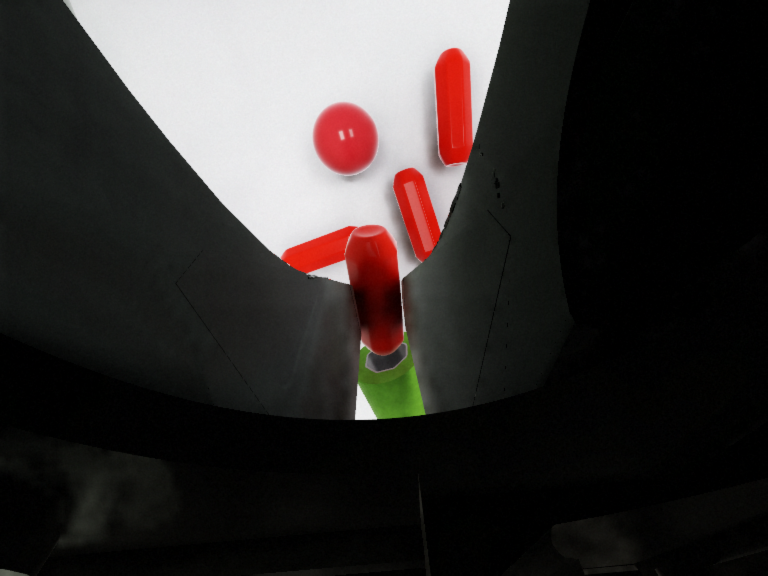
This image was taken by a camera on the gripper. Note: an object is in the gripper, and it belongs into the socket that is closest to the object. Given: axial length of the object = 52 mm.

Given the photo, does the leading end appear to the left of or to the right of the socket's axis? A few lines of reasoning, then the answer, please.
Leading end at [384, 345], socket at [386, 355]
Gap along the axis ≈ 7.6 mm
Pushed straight in, it lands at [390, 359]
Its miss has a component of 2.0 px to the right
Scale that way ≈ 2.31 px/mm
Offset = 2.0 / 2.31 = 0.9 mm
So: right
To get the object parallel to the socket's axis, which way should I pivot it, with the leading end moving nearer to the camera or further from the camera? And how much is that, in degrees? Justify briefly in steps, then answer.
If it were straight, the object would be seen about 56° from end-on
It's seen about 44° from end-on
Its tail end leans 56 - 44 = 12° nearer to the camera, so its leading end points further from the camera
So: nearer, 12°
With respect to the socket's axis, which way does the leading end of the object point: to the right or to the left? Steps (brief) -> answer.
Leading end at [384, 345]
50 mm back along its center line: [369, 236]
If it were straight, that would be at [333, 236]
The difference has a component of 31.0 px to the right
At about 2.98 px/mm, that's 31.0 / 2.98 = 10.4 mm
Its tail end leans asin(10.4 / 50) = 12° that way, so its leading end points to the left
So: left
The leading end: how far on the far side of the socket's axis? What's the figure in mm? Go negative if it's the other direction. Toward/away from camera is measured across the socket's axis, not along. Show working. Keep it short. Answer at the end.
Leading end at [384, 345], socket at [386, 355]
Gap along the axis ≈ 7.6 mm
Pushed straight in, it lands at [390, 359]
Its miss has a component of 5.4 px nearer to the camera
Scale that way ≈ 1.4 px/mm
Offset = 5.4 / 1.4 = 3.9 mm
So: -3.9
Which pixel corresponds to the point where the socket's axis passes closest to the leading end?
[380, 342]
